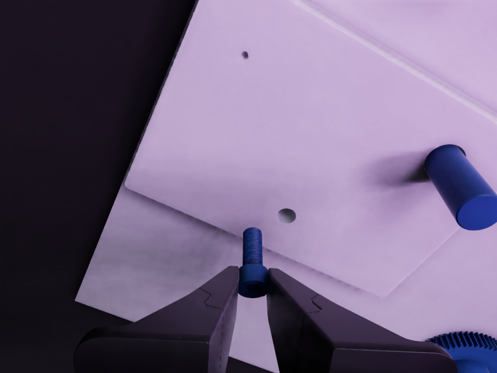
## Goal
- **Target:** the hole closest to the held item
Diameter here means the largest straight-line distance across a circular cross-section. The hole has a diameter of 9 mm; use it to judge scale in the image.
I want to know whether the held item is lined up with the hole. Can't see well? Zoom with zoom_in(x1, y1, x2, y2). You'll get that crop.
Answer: zoom_in(190, 160, 350, 320)
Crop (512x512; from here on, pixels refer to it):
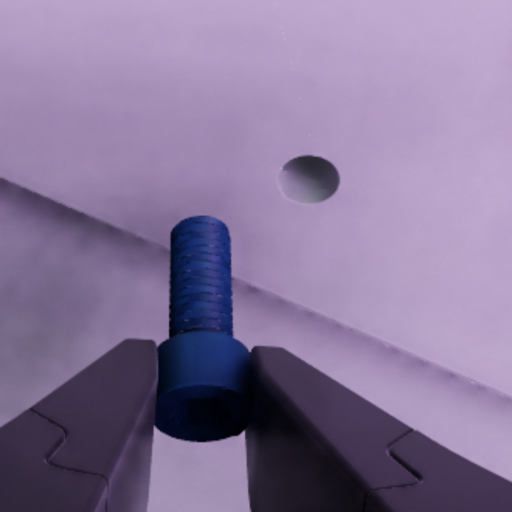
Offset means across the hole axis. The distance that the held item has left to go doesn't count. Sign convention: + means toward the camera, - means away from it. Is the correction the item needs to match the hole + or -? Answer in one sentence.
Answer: The correction is -.
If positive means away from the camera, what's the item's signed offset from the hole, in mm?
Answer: -4 mm
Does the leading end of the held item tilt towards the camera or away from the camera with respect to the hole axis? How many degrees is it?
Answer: towards, 10.2 deg
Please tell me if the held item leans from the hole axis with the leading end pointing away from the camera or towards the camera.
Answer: towards
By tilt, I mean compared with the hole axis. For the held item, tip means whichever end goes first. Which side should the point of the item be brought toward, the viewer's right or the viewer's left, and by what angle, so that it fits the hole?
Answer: The viewer's right, 3.6°
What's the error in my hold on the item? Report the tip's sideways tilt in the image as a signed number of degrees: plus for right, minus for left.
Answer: -3.6°
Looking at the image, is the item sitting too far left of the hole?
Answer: Yes
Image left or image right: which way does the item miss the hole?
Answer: Image left
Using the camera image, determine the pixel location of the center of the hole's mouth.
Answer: (308, 180)
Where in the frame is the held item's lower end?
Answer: (200, 235)
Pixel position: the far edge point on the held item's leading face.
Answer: (200, 254)
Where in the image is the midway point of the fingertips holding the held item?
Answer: (211, 368)
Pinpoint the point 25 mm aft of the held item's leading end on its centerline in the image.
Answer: (203, 392)
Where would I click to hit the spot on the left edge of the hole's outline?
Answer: (278, 180)
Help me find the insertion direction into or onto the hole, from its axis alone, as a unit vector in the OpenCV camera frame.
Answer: [0.06, -0.55, 0.84]
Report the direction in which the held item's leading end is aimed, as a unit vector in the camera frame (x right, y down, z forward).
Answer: [-0.01, -0.69, 0.73]
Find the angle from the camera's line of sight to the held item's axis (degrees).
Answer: 50.1 deg
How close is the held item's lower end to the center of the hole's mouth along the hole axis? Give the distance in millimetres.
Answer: 18 mm
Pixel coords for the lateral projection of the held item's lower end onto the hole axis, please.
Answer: (311, 259)
